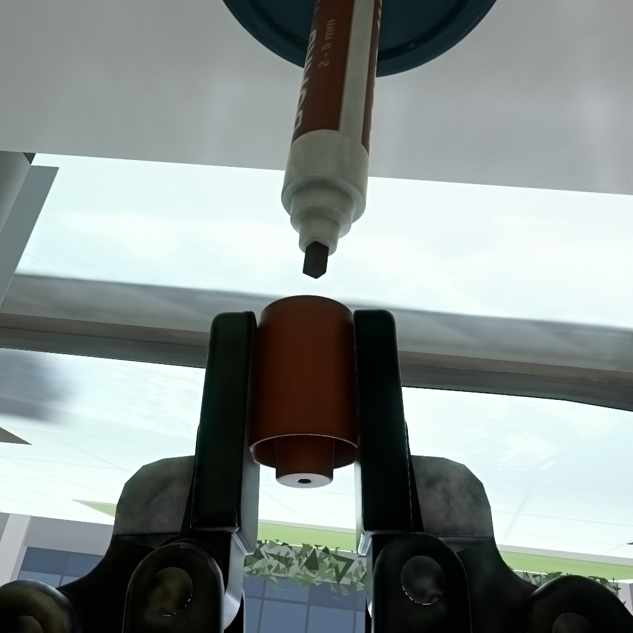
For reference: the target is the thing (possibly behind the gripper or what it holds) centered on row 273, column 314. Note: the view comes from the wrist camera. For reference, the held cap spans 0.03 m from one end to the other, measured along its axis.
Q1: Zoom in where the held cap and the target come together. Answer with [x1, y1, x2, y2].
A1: [200, 200, 470, 470]
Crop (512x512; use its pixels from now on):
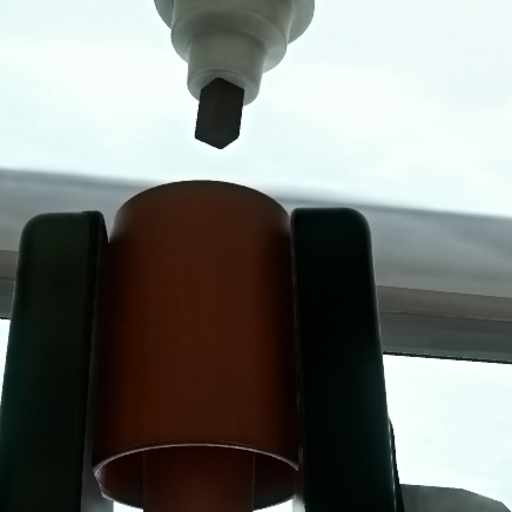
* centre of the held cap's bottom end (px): (202, 229)
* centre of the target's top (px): (216, 138)
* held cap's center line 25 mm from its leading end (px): (198, 473)
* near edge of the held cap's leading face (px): (208, 177)
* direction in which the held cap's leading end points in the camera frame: [0.00, -0.84, 0.54]
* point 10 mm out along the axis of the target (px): (205, 225)
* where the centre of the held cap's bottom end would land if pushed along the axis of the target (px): (213, 146)
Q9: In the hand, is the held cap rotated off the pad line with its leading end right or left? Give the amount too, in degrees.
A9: right, 1°
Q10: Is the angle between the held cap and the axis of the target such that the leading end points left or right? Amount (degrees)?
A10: left, 6°
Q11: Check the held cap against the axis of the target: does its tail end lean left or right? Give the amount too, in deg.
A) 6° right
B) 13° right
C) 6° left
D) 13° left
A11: A
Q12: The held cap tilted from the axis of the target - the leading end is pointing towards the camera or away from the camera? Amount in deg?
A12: away, 5°
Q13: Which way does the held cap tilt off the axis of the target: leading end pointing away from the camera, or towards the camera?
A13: away
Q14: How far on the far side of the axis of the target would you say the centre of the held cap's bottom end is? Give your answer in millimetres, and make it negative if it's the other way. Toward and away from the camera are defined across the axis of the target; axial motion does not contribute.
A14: +2
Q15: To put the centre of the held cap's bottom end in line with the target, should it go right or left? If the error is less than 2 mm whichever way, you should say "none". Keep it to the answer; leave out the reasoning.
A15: none
